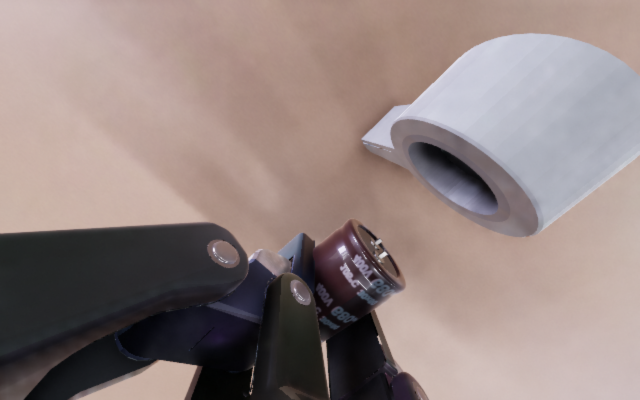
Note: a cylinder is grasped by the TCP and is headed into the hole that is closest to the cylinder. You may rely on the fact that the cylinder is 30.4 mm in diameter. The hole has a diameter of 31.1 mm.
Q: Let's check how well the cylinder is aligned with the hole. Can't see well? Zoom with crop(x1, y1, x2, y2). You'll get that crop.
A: crop(260, 50, 550, 340)
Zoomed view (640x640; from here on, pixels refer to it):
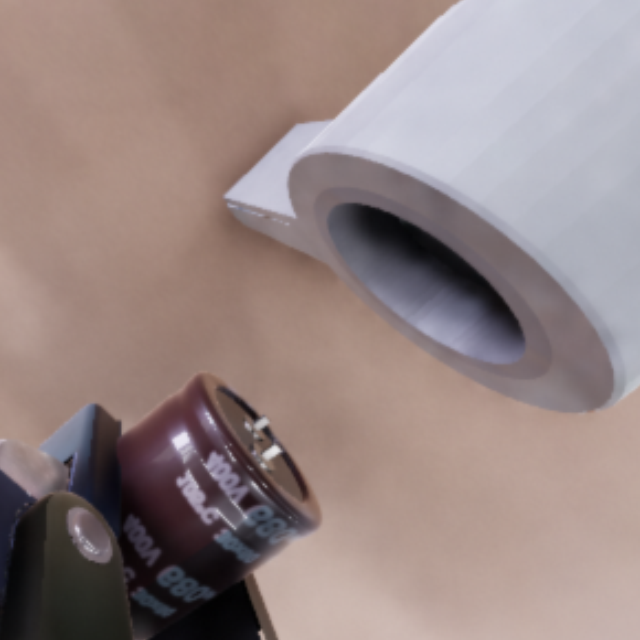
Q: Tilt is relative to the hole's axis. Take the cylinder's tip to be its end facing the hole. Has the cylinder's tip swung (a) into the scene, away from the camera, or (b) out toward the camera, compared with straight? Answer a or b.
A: b
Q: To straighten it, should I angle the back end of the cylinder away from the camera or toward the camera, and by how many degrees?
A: Toward the camera, 6.7 degrees
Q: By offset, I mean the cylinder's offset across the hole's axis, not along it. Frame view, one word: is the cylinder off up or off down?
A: down
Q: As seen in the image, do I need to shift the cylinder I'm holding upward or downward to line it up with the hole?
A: upward
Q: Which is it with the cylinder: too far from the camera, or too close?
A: Too far from the camera, 7.1 mm.
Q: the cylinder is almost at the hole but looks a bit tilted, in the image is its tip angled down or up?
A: its tip is angled down.
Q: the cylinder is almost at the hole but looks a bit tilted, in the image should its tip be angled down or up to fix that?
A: its tip should be angled up.
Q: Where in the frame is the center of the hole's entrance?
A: (411, 283)
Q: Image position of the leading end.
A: (272, 431)
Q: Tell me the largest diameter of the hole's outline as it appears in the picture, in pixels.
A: 240
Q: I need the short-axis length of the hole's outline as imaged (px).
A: 84
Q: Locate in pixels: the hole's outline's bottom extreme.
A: (510, 363)
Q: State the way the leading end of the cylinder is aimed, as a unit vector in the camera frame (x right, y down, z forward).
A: [0.71, -0.65, -0.27]
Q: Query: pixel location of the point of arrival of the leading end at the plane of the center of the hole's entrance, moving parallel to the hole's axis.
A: (414, 307)
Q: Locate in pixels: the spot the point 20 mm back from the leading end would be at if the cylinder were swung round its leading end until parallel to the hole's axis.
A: (184, 507)
